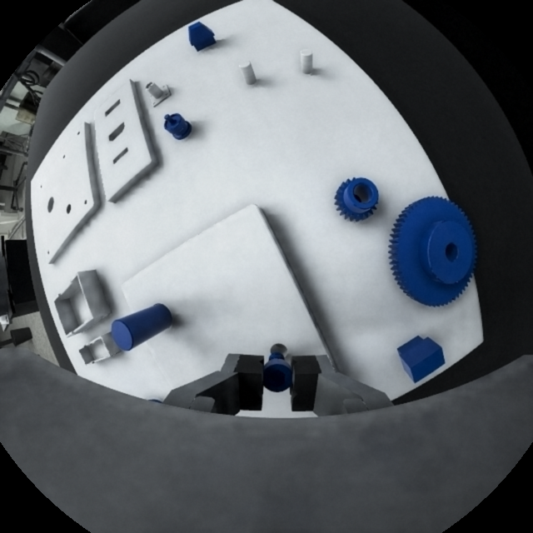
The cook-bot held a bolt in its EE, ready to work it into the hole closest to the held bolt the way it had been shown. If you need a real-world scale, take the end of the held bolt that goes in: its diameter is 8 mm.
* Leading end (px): (276, 359)
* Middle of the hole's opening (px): (279, 351)
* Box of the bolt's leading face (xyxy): [268, 351, 284, 366]
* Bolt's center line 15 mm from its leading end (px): (276, 368)
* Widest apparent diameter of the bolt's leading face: 16 px
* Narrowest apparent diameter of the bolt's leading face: 15 px
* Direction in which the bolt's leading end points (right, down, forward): [0.03, 0.13, 0.99]
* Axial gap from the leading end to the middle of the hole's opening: 4.6 mm
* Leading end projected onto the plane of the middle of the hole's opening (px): (277, 355)
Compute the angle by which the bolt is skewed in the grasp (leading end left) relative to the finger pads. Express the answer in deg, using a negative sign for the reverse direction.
0
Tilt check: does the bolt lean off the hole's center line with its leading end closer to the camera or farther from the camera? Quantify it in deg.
13° farther
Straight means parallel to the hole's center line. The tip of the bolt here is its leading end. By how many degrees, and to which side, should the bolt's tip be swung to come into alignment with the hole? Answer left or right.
5 degrees, right
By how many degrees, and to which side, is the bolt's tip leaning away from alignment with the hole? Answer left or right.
5 degrees, left
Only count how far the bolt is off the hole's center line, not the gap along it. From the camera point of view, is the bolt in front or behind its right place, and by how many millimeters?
Behind, 2.5 mm
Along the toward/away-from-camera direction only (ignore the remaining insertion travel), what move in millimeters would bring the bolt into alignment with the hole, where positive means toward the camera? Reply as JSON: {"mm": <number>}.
{"mm": 2.5}
